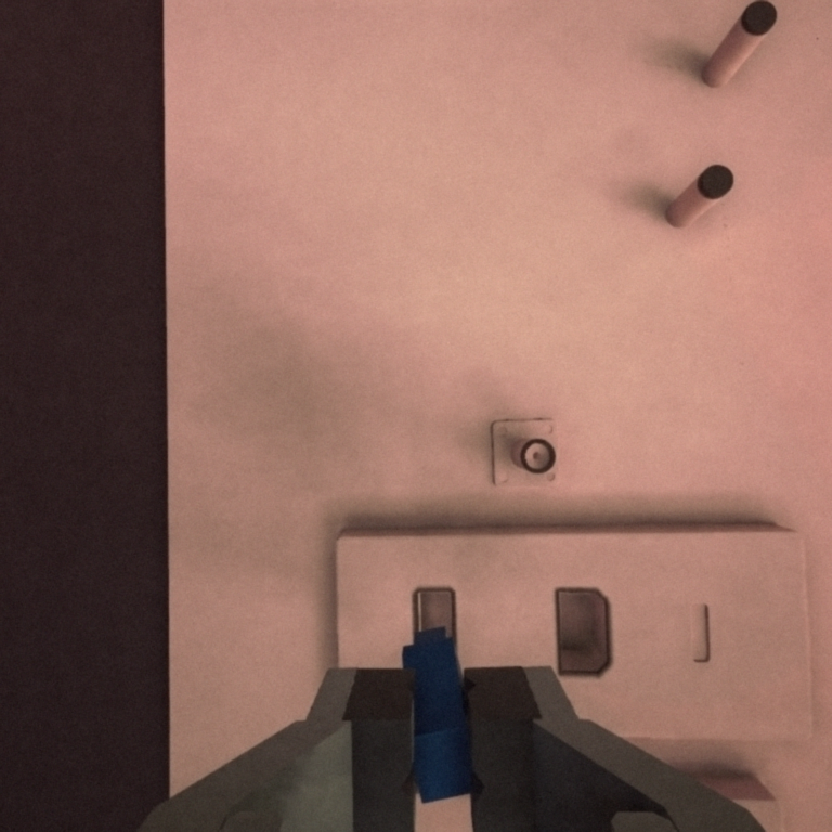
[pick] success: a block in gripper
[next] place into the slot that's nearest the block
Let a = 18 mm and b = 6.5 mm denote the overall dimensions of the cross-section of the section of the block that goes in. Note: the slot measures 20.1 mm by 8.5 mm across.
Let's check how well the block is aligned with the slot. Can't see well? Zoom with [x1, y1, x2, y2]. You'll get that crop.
[220, 500, 540, 820]
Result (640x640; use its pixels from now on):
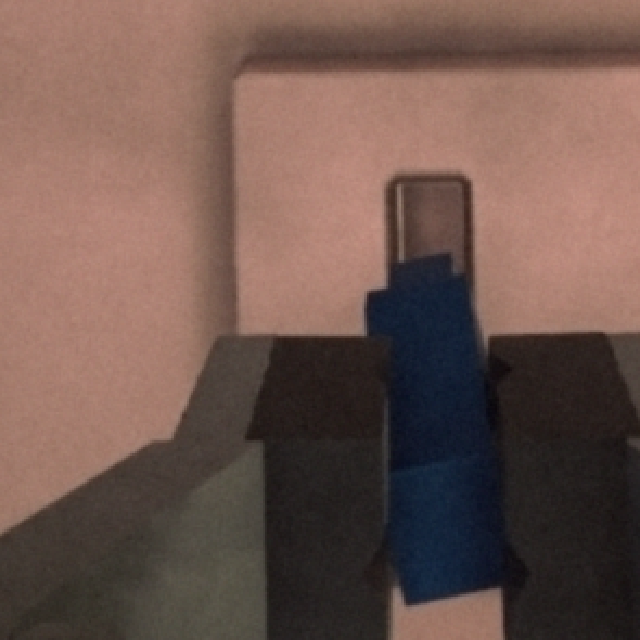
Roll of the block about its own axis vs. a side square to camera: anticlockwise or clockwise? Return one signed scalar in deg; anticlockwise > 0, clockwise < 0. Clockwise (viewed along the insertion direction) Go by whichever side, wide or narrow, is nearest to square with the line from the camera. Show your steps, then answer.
Across its leading end, its midline runs from (411, 353) to (473, 338)
Square to the camera, that would run from (410, 346) to (474, 344)
So it's rolled about 12° anticlockwise
Final answer: 12
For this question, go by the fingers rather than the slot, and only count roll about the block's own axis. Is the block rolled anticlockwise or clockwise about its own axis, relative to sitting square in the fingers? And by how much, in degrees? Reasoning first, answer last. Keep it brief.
Across its leading end, its midline runs from (411, 353) to (473, 338)
Square in the fingers, that would run from (410, 345) to (474, 345)
So it's rolled about 13° anticlockwise
Final answer: Anticlockwise, 13°
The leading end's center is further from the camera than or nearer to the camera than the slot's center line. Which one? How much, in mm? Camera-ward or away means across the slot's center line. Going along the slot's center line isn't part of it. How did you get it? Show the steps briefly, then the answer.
Leading end at (442, 345), slot at (431, 263)
Gap along the axis ≈ 26.4 mm
Pushed straight in, it lands at (442, 238)
Its miss has a component of 25.9 px nearer to the camera
Scale that way ≈ 7.95 px/mm
Offset = 25.9 / 7.95 = 3.3 mm
Final answer: Nearer, 3.3 mm
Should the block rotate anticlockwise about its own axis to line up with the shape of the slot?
No
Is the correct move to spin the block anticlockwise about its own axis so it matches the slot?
No
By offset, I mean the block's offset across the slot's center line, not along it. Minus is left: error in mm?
1.3 mm
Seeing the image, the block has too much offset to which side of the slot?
The right
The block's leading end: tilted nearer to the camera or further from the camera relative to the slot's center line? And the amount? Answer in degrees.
Further, 1°
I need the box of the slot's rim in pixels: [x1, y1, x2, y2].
[396, 183, 467, 343]
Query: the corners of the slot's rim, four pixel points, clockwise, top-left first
(396, 183), (463, 183), (467, 343), (400, 343)
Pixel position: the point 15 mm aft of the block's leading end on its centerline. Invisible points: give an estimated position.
(446, 436)
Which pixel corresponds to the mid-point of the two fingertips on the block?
(441, 410)
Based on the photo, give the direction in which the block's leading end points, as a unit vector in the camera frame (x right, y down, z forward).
[0.03, 0.04, 1.00]
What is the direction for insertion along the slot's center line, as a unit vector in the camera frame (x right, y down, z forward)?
[0.05, 0.02, 1.00]
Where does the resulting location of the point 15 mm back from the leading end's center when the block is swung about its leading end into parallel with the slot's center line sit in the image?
(441, 438)
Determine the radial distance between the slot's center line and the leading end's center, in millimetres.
3.5 mm
